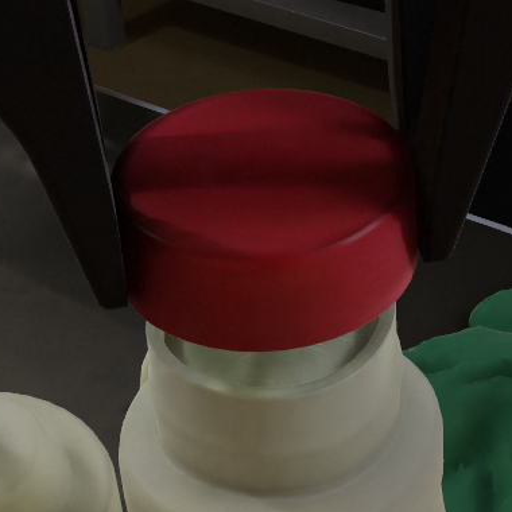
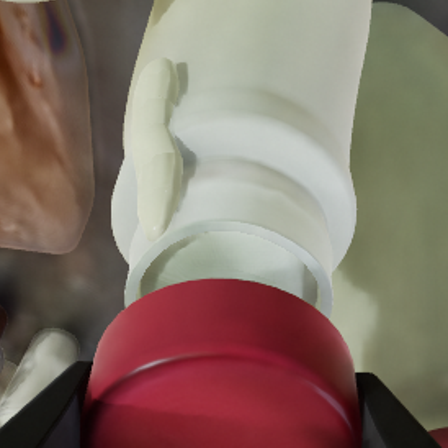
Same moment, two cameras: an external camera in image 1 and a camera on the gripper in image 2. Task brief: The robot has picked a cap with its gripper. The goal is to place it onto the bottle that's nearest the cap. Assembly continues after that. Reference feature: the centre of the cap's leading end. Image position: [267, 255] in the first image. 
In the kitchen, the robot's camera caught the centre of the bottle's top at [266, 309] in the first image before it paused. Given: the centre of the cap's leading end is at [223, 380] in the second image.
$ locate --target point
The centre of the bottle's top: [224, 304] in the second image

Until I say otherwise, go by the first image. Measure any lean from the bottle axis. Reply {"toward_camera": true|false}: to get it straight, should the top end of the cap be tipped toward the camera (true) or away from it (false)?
{"toward_camera": true}

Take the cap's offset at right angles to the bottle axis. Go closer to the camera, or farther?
Farther.

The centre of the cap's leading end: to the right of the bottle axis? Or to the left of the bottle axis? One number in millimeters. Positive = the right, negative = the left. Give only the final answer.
0.7

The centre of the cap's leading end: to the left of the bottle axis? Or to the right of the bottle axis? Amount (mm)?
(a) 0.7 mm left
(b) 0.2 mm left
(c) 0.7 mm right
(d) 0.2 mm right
c

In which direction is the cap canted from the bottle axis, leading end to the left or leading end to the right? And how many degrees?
0°
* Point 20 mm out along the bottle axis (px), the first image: [256, 189]
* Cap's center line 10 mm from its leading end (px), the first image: [262, 191]
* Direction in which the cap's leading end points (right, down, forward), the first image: [0.05, 0.78, 0.63]
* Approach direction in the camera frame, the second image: [0.04, -0.52, 0.86]
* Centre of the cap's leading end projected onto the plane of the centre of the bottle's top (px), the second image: [226, 321]
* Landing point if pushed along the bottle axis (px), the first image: [273, 326]
